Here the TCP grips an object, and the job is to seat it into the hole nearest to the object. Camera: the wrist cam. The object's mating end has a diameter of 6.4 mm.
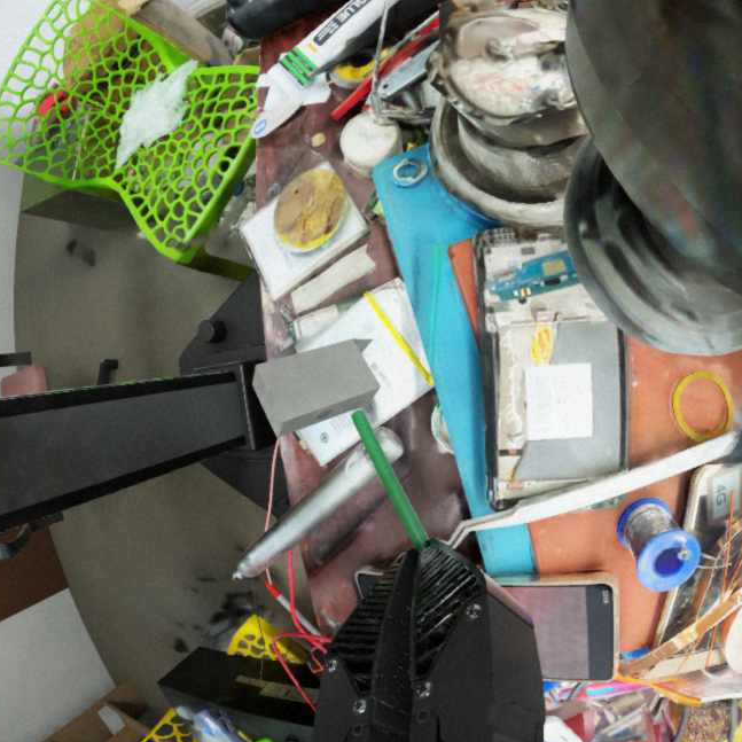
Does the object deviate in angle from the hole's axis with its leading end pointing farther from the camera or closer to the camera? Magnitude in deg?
farther, 10°

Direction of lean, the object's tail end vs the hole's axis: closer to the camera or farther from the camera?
closer

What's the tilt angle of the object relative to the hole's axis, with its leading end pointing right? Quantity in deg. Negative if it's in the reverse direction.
4
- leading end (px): [357, 413]
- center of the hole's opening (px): [325, 413]
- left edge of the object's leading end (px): [350, 416]
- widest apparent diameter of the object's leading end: 14 px
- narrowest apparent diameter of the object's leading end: 6 px
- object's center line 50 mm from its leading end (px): [406, 511]
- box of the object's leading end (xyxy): [350, 409, 363, 417]
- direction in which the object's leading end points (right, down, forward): [-0.45, -0.76, 0.47]
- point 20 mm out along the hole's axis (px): [345, 451]
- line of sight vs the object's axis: 64°
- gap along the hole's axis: 7.9 mm
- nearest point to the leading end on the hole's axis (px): [332, 428]
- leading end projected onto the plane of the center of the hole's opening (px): [348, 399]
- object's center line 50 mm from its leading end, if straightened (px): [414, 509]
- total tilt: 11°
